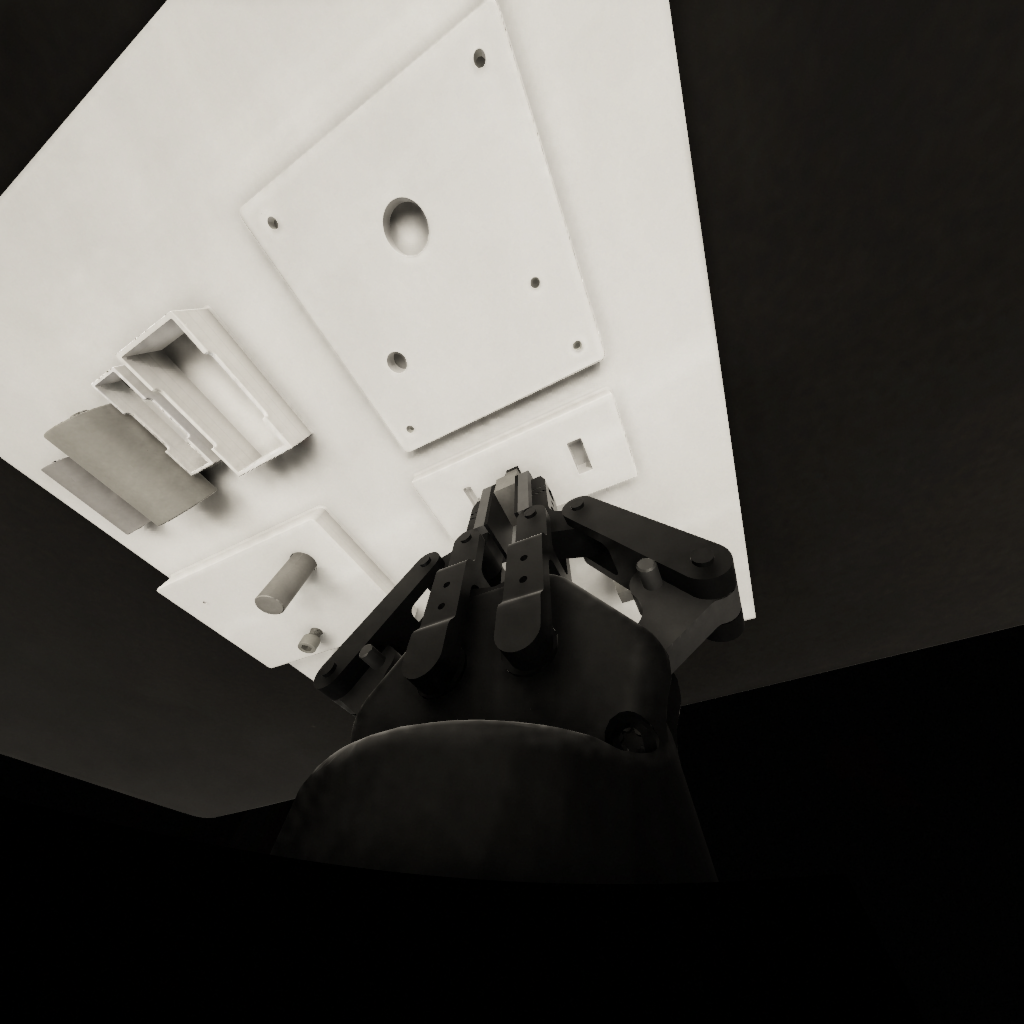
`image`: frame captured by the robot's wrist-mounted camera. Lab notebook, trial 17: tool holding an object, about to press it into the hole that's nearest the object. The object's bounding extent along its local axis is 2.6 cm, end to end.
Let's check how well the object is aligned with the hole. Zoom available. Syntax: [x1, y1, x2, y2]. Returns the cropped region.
[460, 440, 560, 540]
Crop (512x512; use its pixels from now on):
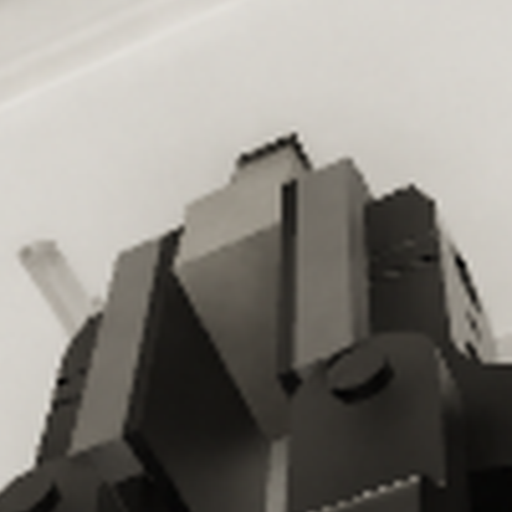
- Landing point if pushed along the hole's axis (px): [292, 219]
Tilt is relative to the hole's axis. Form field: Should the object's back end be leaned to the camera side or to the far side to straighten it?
The back end should be leaned 5° to the far side.
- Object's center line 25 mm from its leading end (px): [275, 332]
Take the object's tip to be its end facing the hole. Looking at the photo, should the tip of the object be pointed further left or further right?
It should be pointed further left.
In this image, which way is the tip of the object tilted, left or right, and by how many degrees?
Right, 3 degrees
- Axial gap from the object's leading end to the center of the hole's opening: 0.12 cm
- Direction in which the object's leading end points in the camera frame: [0.08, -0.48, 0.87]
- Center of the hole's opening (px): [290, 221]
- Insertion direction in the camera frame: [0.03, -0.56, 0.83]
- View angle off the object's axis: 25 degrees
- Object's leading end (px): [292, 224]
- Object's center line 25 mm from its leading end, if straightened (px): [287, 351]
